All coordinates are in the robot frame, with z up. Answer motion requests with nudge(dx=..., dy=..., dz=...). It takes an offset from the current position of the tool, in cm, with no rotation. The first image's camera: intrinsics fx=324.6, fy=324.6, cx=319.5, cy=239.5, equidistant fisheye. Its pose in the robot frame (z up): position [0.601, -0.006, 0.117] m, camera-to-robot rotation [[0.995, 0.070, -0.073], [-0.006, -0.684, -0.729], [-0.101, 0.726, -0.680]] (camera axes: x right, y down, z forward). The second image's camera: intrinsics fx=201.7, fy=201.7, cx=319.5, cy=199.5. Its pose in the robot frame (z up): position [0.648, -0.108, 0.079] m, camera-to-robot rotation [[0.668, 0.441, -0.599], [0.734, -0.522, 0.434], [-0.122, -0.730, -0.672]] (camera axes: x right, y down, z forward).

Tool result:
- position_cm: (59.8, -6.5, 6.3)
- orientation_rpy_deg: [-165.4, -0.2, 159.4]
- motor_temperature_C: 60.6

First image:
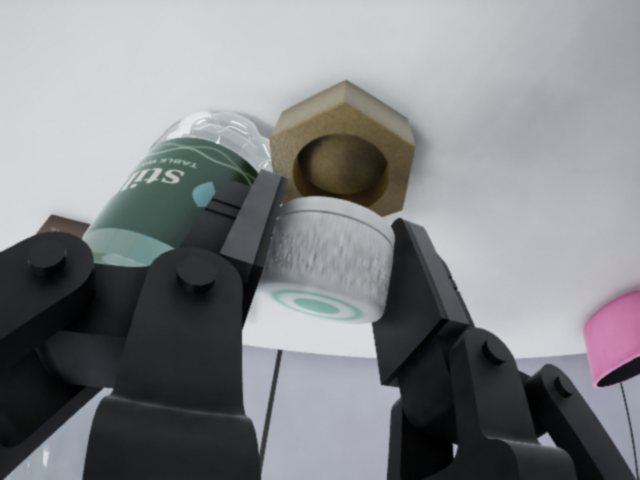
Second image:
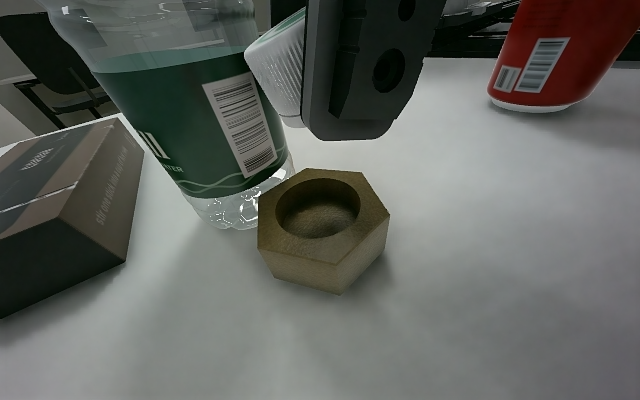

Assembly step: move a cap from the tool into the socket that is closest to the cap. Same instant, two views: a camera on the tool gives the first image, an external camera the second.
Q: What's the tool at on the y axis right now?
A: -6.5 cm

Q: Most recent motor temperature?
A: 60.6 C

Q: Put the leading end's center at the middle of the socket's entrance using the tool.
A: nudge(dx=0.0, dy=-1.0, dz=-3.8)
